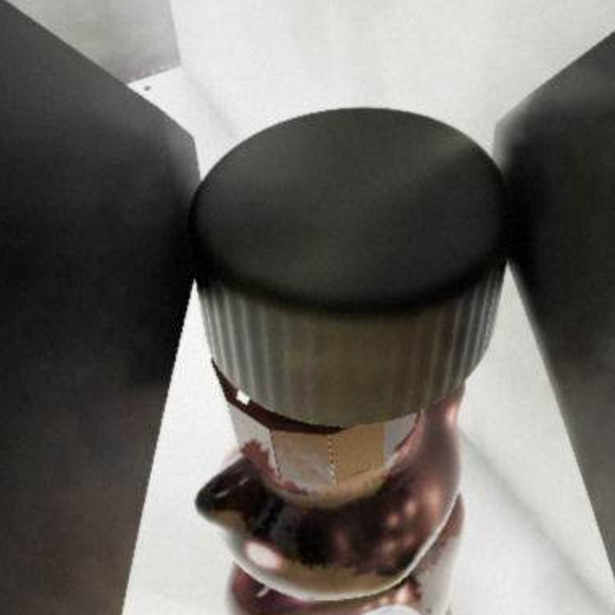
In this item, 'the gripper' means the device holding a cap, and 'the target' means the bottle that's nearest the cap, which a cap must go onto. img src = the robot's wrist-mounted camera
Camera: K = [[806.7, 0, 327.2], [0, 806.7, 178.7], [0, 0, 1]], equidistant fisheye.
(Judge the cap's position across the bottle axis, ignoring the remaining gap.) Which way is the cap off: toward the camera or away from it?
Toward the camera, 11.3 mm.

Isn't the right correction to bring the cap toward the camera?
No

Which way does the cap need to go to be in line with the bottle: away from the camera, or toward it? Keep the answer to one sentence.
It needs to go away from the camera.

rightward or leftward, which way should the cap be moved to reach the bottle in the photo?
leftward
